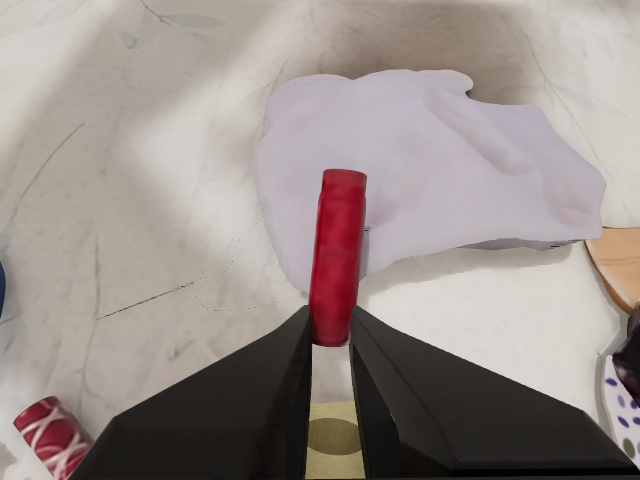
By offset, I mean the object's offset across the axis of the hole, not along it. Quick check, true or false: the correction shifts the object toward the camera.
True
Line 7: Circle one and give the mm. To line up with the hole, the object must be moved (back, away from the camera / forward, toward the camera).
Forward, toward the camera, 2 mm
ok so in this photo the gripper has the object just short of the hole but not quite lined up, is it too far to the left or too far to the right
too far to the left
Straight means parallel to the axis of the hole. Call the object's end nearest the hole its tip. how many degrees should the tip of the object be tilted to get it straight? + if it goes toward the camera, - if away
+3°
